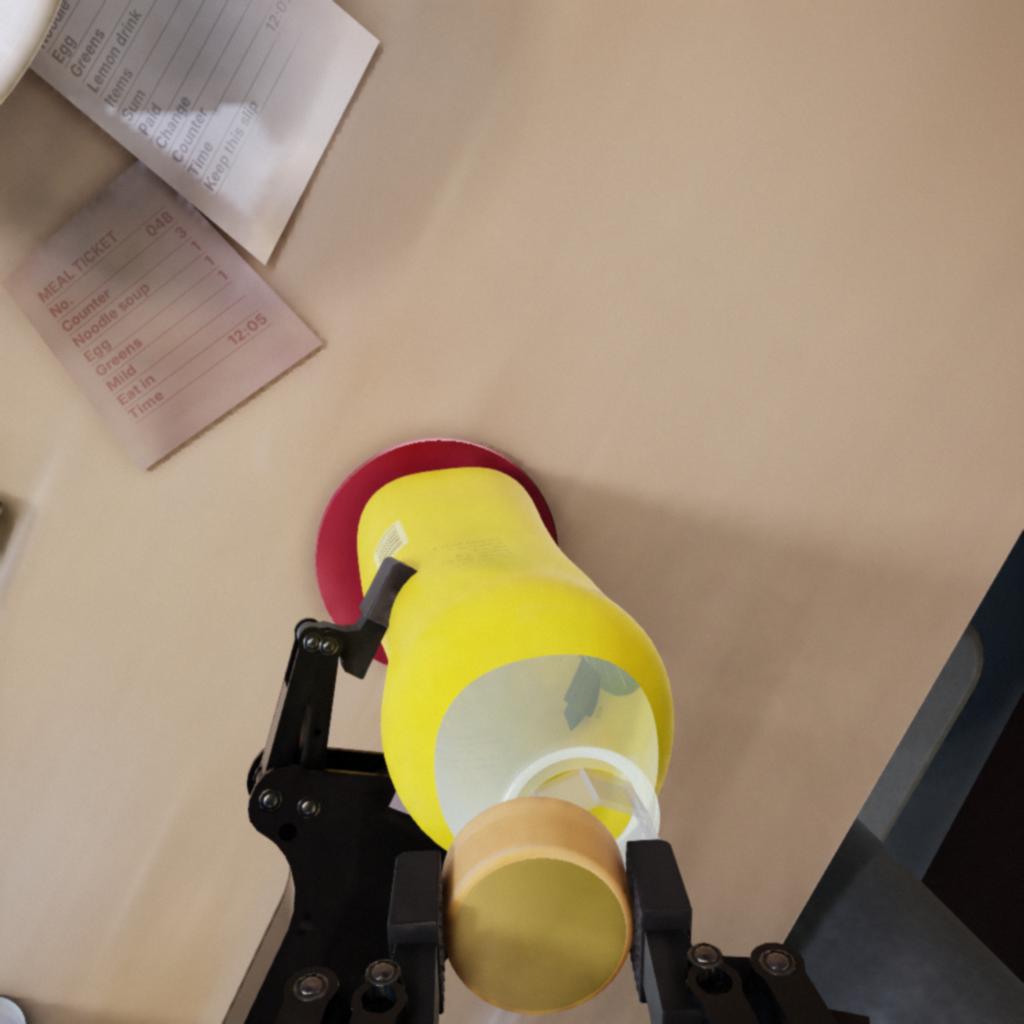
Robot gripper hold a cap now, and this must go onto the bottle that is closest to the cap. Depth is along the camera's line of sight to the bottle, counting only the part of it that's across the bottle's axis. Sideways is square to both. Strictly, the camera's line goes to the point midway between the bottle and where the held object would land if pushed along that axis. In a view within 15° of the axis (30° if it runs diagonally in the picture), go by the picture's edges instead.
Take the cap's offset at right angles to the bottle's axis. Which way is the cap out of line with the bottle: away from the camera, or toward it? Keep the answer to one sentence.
It is out of line toward the camera.
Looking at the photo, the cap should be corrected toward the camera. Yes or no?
No
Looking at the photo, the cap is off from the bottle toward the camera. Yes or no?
Yes
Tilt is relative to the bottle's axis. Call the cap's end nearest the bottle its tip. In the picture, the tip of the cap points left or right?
right
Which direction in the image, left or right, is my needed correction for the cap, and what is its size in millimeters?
Right, 11 mm
